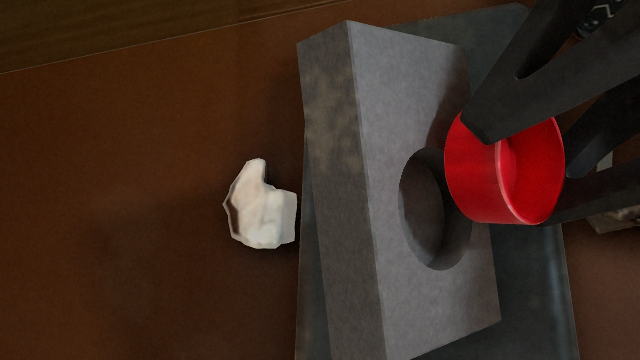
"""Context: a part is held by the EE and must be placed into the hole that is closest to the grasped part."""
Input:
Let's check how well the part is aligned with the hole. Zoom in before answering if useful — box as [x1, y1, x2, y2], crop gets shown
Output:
[270, 0, 630, 360]
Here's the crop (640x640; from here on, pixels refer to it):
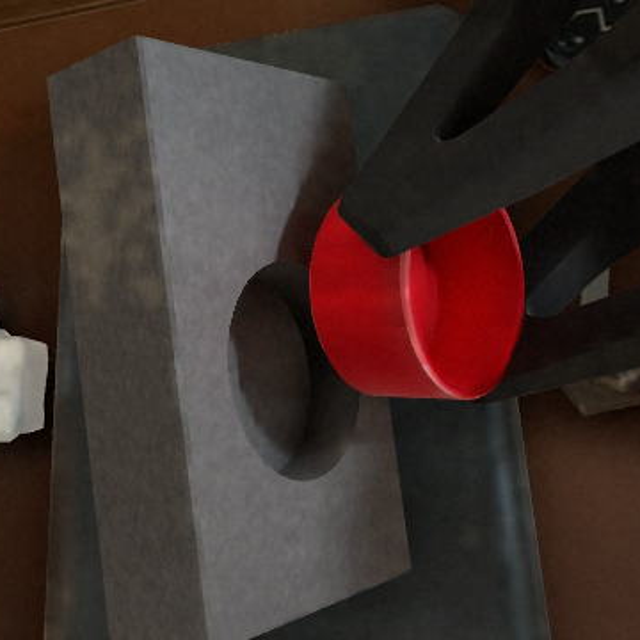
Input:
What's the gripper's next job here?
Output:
Tilt the part's tail end 4.4° toward the top of the picture and 3.9° away from the viewer, pivoting on its leading end. Shift the part 9.8 mm toward the bottom of the picture and 11.7 mm toward the viewer. Then guide it straight in.
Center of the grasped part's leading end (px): [370, 291]
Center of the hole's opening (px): [298, 369]
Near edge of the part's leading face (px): [305, 297]
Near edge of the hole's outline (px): [229, 382]
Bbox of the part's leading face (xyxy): [304, 187, 428, 395]
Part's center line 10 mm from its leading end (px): [432, 286]
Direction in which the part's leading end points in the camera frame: [-0.63, 0.05, 0.78]
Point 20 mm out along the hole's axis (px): [428, 355]
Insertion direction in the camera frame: [-0.67, 0.13, 0.73]
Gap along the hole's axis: 6.3 mm
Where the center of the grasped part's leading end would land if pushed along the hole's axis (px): [334, 297]
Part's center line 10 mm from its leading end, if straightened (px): [434, 281]
